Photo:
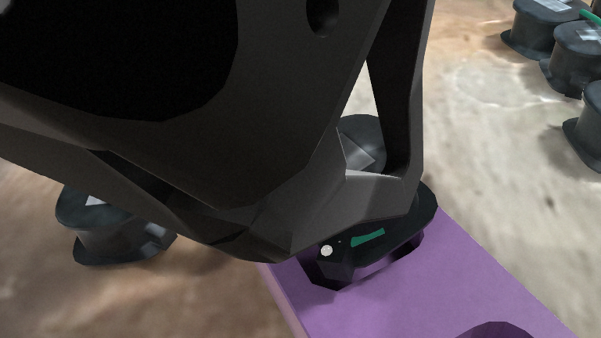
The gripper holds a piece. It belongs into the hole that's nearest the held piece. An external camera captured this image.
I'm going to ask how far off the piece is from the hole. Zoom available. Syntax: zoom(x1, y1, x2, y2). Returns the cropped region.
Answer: zoom(210, 8, 540, 338)
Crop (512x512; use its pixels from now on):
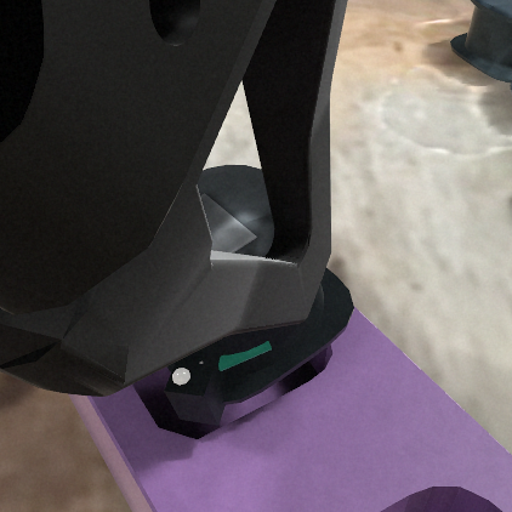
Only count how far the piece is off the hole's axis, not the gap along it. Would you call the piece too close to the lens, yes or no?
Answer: Yes
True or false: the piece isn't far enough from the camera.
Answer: True
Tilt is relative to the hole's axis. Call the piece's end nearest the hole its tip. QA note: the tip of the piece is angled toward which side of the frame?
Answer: Right
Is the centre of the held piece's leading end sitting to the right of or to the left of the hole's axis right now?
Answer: right
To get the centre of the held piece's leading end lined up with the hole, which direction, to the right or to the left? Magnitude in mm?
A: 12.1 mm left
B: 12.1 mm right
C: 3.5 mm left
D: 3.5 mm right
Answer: C
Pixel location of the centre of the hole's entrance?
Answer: [213, 334]
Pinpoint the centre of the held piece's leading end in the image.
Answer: [232, 316]
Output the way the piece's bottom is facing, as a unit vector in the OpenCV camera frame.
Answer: [0.35, 0.70, 0.63]
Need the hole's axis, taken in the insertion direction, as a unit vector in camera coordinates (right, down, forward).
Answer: [0.08, 0.73, 0.68]
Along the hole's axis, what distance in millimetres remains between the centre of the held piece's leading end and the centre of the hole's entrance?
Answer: 7.9 mm
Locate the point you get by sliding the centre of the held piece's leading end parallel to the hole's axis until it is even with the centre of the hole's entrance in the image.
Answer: [231, 343]
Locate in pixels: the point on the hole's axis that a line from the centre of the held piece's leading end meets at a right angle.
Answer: [213, 307]
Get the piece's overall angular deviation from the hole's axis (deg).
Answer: 16
